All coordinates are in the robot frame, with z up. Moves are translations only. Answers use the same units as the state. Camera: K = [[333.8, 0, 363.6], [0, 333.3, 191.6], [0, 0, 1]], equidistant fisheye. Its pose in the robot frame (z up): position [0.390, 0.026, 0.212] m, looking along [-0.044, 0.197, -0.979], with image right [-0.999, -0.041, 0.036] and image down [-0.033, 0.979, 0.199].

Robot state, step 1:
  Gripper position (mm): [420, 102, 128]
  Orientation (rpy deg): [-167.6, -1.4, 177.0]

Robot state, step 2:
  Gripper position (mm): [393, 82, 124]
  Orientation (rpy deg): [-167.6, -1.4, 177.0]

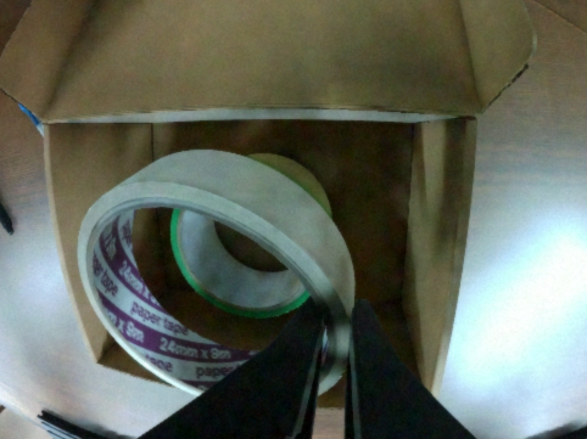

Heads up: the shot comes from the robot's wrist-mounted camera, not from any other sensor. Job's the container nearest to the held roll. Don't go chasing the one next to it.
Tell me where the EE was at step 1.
[420, 102, 128]

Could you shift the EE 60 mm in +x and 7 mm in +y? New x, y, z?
[453, 89, 124]

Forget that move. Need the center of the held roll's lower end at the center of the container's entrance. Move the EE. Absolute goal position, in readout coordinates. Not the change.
[402, 92, 111]
